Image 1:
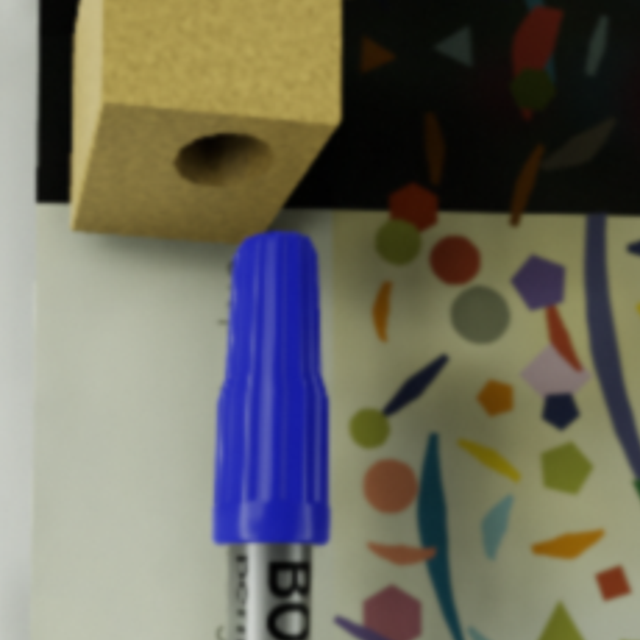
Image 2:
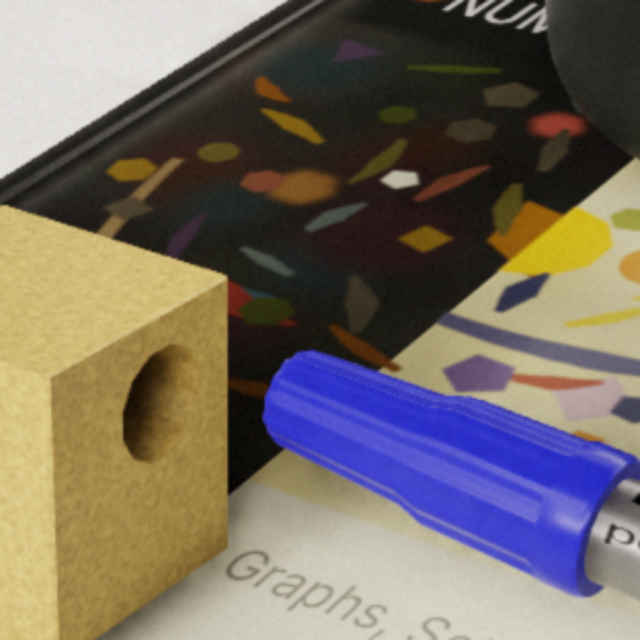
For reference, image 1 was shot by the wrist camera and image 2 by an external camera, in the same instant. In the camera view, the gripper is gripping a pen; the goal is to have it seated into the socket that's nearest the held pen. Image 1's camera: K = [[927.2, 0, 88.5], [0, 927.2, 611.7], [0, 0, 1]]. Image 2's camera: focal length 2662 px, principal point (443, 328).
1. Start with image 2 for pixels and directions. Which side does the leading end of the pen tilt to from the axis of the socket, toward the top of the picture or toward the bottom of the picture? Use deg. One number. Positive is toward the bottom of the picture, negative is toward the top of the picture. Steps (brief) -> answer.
Leading end at (288, 393)
50 mm back along its center line: (612, 529)
If it were straight, that would be at (612, 502)
The difference has a component of 25.3 px toward the bottom of the picture
At about 7.94 px/mm, that's 25.3 / 7.94 = 3.2 mm
Its tail end leans asin(3.2 / 50) = 4° that way, so its leading end points toward the top of the picture
So: -4
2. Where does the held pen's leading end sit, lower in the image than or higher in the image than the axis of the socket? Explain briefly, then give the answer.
Leading end at (288, 393), socket at (161, 403)
Gap along the axis ≈ 15.1 mm
Pushed straight in, it lands at (198, 362)
Its miss has a component of 51.0 px toward the top of the picture
Scale that way ≈ 7.35 px/mm
Offset = 51.0 / 7.35 = 6.9 mm
So: Higher
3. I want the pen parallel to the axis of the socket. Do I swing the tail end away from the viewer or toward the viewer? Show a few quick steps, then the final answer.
If it were straight, the pen would be seen about 59° from end-on
It's seen about 63° from end-on
Its tail end leans 63 - 59 = 4° away from the viewer, so its leading end points toward the viewer
So: Toward
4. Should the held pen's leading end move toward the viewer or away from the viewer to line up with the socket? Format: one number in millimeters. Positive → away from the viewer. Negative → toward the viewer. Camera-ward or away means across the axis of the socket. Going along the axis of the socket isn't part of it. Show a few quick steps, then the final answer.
Image 2: leading end at (288, 393), socket at (161, 403)
Image 1: leading end at (275, 244), socket at (223, 161)
Let g be the gap along the axis, d the offset away from image 2's camera, and s the offset downward in image 2
s ≈ -6.9 mm
In image 2 it looks 15.5 mm out along the axis: 0.83 g + 0.55 d + 0.01 s = 15.5
In image 1 it looks 8.7 mm across the axis (right is positive): 0.66 d - 0.75 s = 8.7
Solving: g = 15.2 mm, d = 5.3 mm
So: -5.3
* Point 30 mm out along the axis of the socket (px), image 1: (221, 334)
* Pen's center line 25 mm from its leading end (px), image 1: (272, 395)
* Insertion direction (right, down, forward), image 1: [0.02, -1.00, 0.06]
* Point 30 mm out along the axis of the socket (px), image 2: (343, 467)
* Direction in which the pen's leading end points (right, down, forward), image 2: [-0.84, -0.34, 0.42]
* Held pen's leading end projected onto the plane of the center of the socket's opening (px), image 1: (276, 156)
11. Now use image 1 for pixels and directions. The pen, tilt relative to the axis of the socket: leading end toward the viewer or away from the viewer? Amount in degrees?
5 degrees toward
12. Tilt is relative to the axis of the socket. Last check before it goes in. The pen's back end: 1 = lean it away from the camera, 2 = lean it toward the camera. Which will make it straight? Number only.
2
